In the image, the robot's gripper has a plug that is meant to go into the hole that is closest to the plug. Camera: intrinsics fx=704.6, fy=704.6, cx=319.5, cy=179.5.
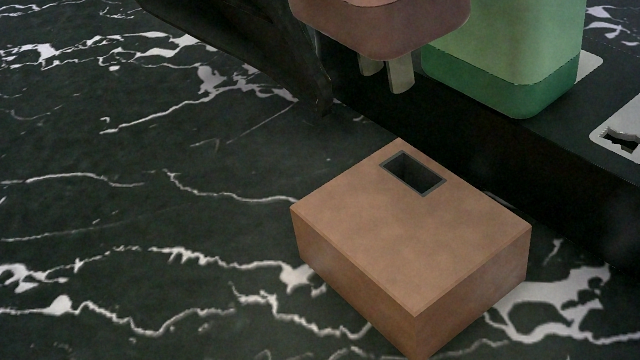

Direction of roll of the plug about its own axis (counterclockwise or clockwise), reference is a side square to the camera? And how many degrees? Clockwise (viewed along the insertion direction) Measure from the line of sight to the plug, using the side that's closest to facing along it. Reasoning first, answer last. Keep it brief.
Across its lower end, its midline runs from [377, 86] to [398, 76]
Square to the camera, that would run from [374, 83] to [400, 79]
So it's rolled about 31° counterclockwise
Answer: counterclockwise, 31°

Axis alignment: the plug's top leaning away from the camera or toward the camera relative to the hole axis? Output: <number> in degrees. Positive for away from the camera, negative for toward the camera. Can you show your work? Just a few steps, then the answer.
Lower end at [387, 81]
20 mm back along its center line: [374, 4]
If it were straight, that would be at [382, 8]
The difference has a component of 4.8 px away from the camera
At about 2.3 px/mm, that's 4.8 / 2.3 = 2.1 mm
Its top leans asin(2.1 / 20) = 6° that way, so its lower end points toward the camera
Answer: 6

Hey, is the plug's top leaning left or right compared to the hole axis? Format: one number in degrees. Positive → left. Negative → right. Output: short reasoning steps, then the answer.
Lower end at [387, 81]
20 mm back along its center line: [374, 4]
If it were straight, that would be at [382, 8]
The difference has a component of 7.8 px left
At about 4.5 px/mm, that's 7.8 / 4.5 = 1.7 mm
Its top leans asin(1.7 / 20) = 5° that way, so its lower end points right
Answer: 5

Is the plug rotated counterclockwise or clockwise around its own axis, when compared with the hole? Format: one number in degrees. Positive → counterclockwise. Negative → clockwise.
-6

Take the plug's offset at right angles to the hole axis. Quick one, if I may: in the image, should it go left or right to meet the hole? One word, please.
right

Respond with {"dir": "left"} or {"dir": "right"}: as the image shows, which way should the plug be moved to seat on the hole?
{"dir": "right"}

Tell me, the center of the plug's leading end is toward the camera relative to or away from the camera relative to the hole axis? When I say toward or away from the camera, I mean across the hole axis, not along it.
toward

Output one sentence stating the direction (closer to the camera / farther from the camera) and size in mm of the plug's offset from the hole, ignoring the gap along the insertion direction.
The plug is 4.9 mm closer to the camera.

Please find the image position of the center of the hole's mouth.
[412, 172]

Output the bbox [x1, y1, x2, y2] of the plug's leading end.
[360, 67, 415, 97]

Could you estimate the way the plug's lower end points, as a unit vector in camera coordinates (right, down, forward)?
[0.20, 0.78, 0.59]

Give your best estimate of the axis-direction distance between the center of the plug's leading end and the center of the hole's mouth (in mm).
35.1 mm

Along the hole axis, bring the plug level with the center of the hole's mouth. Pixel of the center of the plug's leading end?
[394, 185]
